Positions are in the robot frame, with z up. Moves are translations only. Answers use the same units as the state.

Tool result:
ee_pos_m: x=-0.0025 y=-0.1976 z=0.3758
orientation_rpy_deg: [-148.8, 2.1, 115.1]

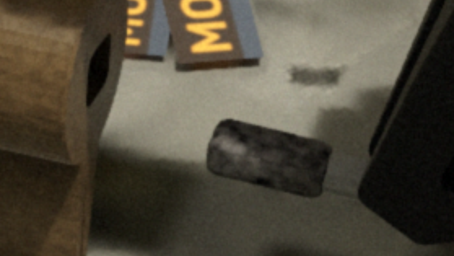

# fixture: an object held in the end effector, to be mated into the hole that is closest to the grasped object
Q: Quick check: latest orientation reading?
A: [-148.8, 2.1, 115.1]
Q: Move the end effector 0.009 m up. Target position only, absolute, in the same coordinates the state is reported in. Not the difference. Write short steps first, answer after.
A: Now at x=-0.0025 y=-0.1976 z=0.3758
Move by x=0.0000 y=0.0000 z=0.0090
x: -0.0025 + 0.0000 = -0.0025
y: -0.1976 + 0.0000 = -0.1976
z: 0.3758 + 0.0090 = 0.3848
Answer: x=-0.0025 y=-0.1976 z=0.3848
